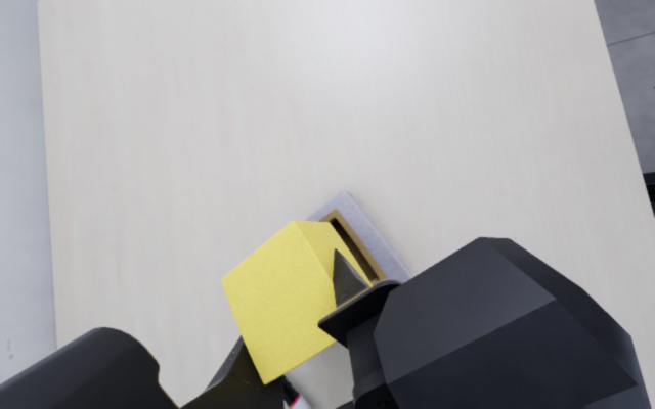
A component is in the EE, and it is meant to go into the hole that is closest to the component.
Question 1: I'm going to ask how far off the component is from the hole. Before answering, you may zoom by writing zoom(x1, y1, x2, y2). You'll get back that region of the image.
zoom(260, 179, 490, 409)
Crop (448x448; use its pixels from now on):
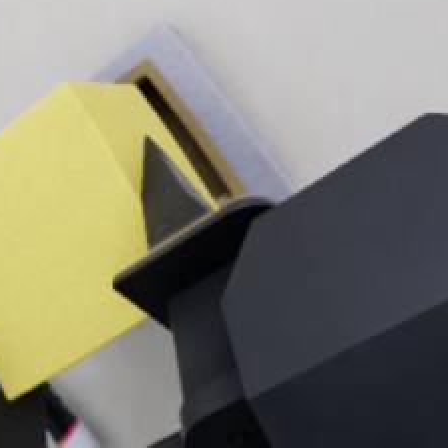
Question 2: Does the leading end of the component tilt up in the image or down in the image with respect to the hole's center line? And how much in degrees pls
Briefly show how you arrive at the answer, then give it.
Leading end at [118, 191]
50 mm back along its center line: [55, 230]
If it were straight, that would be at [65, 241]
The difference has a component of 9.7 px up in the image
At about 3.58 px/mm, that's 9.7 / 3.58 = 2.7 mm
Its tail end leans asin(2.7 / 50) = 3° that way, so its leading end points down in the image
=> 3 degrees down
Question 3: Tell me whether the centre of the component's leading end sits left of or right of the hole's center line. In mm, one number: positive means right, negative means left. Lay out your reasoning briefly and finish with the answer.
Leading end at [118, 191], hole at [131, 175]
Gap along the axis ≈ 14.8 mm
Pushed straight in, it lands at [128, 181]
Its miss has a component of 3.0 px left
Scale that way ≈ 2.26 px/mm
Offset = 3.0 / 2.26 = 1.3 mm
=> -1.3
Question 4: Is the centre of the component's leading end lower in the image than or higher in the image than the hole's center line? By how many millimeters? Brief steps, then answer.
Leading end at [118, 191], hole at [131, 175]
Gap along the axis ≈ 14.8 mm
Pushed straight in, it lands at [128, 181]
Its miss has a component of 6.7 px down in the image
Scale that way ≈ 2.37 px/mm
Offset = 6.7 / 2.37 = 2.8 mm
=> 2.8 mm lower
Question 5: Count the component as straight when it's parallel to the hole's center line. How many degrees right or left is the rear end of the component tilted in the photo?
4° left.
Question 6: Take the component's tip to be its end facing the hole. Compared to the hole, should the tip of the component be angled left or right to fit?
Left.
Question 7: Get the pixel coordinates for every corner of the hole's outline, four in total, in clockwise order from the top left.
[37, 155], [146, 72], [237, 197], [116, 278]
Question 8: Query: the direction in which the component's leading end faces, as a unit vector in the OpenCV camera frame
[0.33, 0.09, 0.94]
